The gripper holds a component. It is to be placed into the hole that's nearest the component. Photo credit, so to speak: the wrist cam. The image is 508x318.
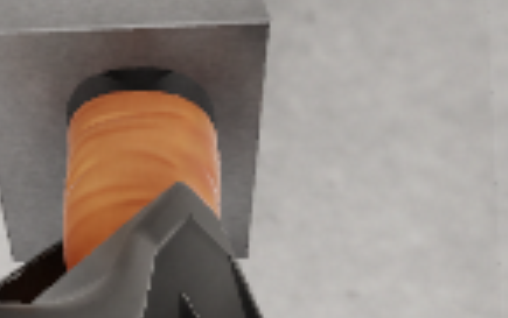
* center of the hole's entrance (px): (137, 124)
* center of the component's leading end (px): (140, 144)
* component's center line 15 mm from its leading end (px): (140, 197)
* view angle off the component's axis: 41°
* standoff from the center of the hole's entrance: 5.8 mm
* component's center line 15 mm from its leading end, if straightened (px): (143, 200)
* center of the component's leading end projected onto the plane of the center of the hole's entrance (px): (139, 125)
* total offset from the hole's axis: 0.3 mm
